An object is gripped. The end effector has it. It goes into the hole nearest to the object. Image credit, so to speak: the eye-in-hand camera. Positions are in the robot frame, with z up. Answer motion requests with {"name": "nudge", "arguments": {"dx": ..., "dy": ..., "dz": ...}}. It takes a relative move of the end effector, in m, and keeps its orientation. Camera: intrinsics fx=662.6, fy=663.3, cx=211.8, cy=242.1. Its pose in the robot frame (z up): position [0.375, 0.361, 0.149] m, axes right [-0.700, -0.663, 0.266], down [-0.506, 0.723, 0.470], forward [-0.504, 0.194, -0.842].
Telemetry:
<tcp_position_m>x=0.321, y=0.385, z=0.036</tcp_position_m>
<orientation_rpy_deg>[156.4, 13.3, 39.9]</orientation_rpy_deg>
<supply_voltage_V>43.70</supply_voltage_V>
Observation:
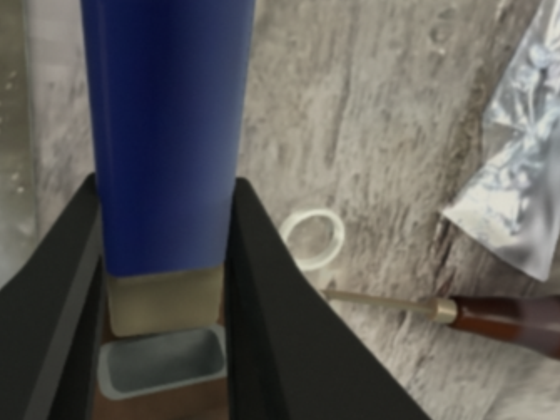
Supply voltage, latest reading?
43.70 V
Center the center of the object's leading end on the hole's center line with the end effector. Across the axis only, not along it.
{"name": "nudge", "arguments": {"dx": -0.001, "dy": 0.002, "dz": 0.007}}
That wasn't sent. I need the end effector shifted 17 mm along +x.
{"name": "nudge", "arguments": {"dx": 0.017, "dy": 0.000, "dz": 0.000}}
